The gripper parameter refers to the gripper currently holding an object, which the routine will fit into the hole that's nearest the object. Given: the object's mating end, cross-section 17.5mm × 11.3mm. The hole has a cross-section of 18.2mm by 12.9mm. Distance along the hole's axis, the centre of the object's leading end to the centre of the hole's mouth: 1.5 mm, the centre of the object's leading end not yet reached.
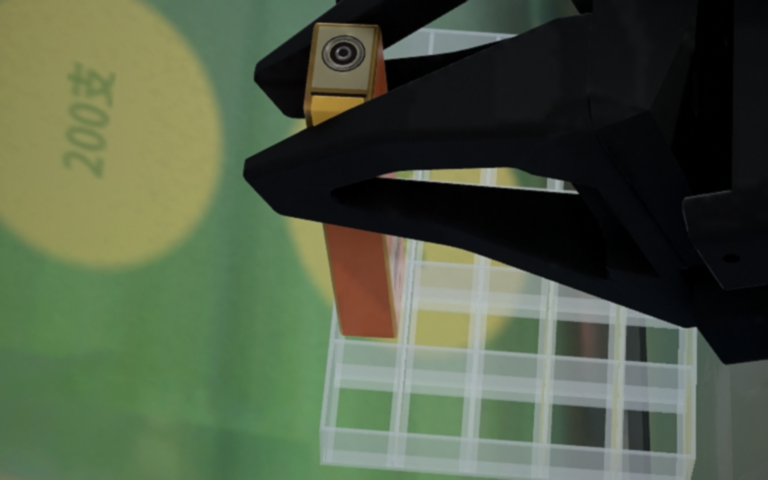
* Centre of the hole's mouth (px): (372, 300)
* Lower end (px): (373, 298)
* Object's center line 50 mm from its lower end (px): (355, 163)
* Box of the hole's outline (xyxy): [335, 259, 408, 342]
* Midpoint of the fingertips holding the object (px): (263, 139)
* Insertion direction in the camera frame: [-0.01, 0.56, 0.83]
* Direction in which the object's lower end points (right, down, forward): [0.06, 0.49, 0.87]
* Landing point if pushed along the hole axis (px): (373, 302)
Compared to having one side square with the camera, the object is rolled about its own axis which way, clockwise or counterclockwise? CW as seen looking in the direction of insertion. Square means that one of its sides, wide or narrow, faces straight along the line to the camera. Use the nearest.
Clockwise
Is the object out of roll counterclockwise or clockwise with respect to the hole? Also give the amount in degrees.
Clockwise, 2 degrees
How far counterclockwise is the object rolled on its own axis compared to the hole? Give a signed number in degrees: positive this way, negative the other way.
-2
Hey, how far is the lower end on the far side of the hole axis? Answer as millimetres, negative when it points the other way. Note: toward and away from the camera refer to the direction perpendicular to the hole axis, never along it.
-1
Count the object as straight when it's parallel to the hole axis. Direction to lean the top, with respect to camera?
Away from the camera.
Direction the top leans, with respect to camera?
Toward the camera.
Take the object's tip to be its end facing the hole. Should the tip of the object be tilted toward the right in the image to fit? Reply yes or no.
no
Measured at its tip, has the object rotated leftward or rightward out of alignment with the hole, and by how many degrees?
Rightward, 4°
